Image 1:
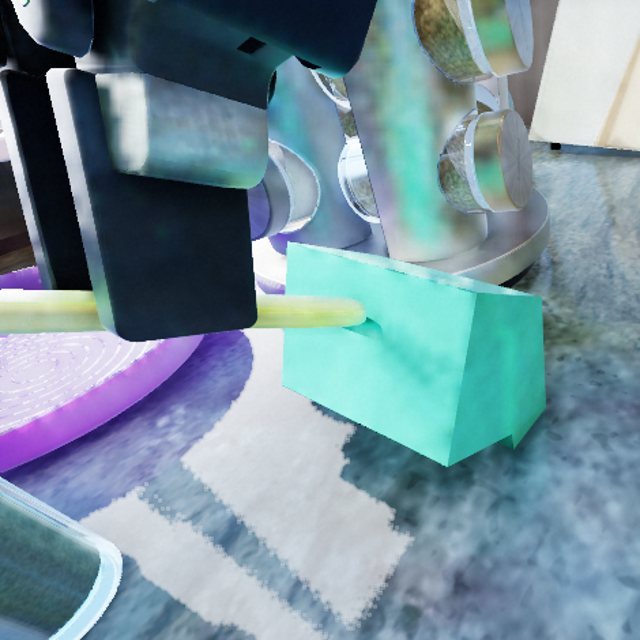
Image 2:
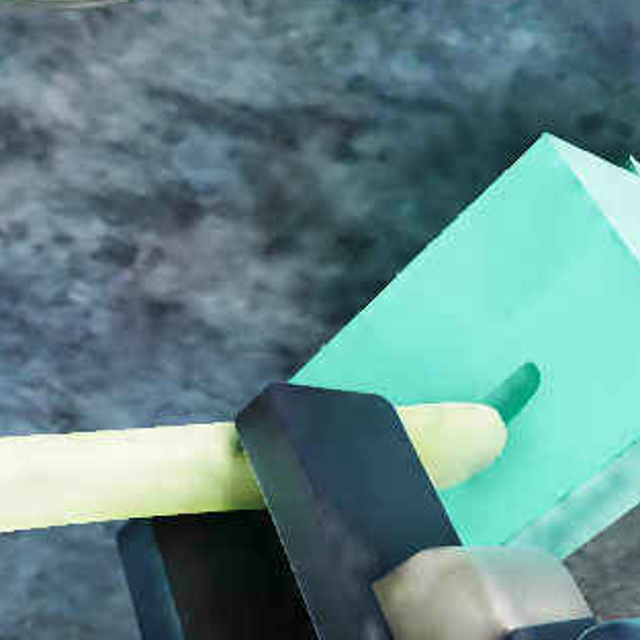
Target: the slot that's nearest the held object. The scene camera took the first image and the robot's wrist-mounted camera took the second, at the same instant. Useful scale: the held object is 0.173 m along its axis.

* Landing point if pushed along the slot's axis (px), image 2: (495, 450)
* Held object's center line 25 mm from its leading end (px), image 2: (381, 461)
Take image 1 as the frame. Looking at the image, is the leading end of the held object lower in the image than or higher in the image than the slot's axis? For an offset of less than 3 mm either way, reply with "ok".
Higher
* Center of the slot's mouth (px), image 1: (355, 322)
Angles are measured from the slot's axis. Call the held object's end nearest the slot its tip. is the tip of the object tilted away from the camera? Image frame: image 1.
yes
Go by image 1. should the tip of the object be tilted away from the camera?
no
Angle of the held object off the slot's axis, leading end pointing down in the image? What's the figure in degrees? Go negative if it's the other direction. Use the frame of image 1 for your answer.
-1.2
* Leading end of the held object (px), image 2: (485, 451)
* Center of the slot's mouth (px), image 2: (491, 414)
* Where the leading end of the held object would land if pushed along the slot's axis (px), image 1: (363, 307)
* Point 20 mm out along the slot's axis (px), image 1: (294, 324)
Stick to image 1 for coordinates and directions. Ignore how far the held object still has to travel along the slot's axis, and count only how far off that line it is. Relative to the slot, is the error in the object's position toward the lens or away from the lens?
Toward the lens
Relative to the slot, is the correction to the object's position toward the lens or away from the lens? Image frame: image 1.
Away from the lens
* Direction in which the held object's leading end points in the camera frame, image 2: [0.60, 0.08, 0.79]
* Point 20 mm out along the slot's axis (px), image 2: (419, 414)
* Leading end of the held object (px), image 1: (355, 307)
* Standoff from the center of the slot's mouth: 2.9 mm
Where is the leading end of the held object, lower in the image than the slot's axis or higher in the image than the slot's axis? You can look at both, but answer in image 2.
Lower
